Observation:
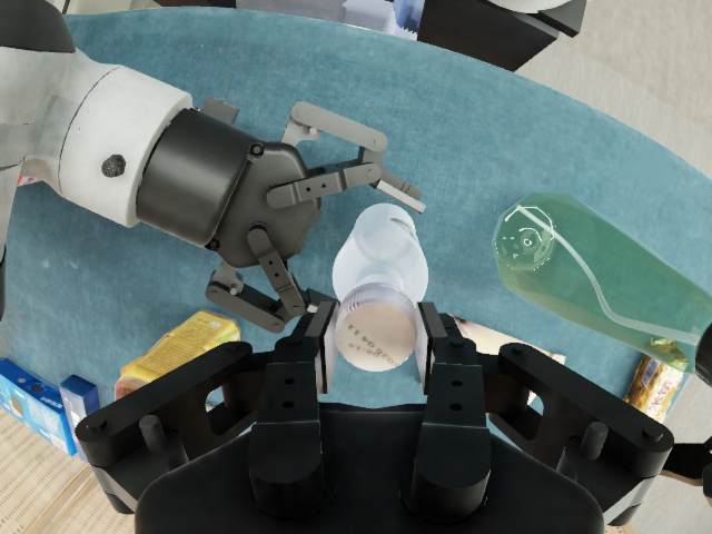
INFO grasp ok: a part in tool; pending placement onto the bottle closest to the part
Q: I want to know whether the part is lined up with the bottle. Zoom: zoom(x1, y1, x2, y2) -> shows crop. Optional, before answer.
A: zoom(300, 230, 450, 380)
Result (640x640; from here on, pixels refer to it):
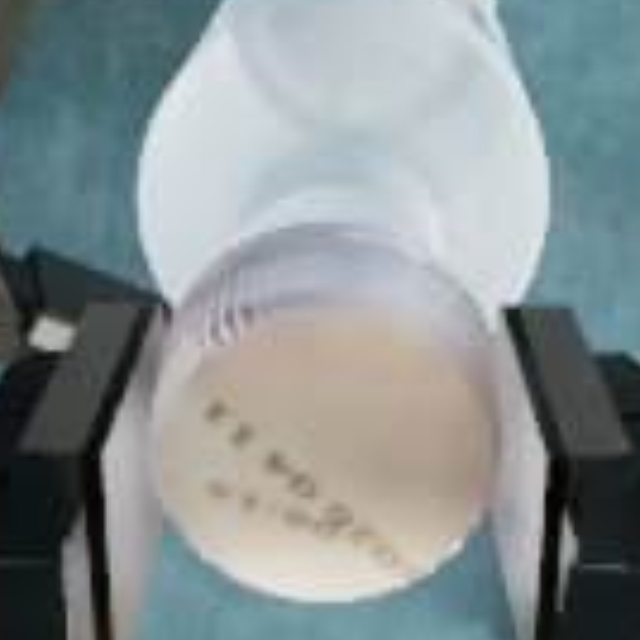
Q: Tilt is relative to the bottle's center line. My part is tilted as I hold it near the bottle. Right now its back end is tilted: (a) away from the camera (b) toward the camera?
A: a
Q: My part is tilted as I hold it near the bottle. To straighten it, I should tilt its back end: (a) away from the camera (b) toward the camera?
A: b
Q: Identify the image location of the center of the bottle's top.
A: [333, 290]
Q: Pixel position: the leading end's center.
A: [328, 375]
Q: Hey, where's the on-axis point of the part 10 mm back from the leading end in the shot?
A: [328, 421]
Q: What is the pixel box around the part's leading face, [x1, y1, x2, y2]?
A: [162, 220, 494, 517]
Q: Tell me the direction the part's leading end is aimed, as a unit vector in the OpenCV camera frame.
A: [0.06, -0.30, 0.95]
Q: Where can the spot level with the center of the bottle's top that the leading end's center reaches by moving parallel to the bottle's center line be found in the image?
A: [335, 286]
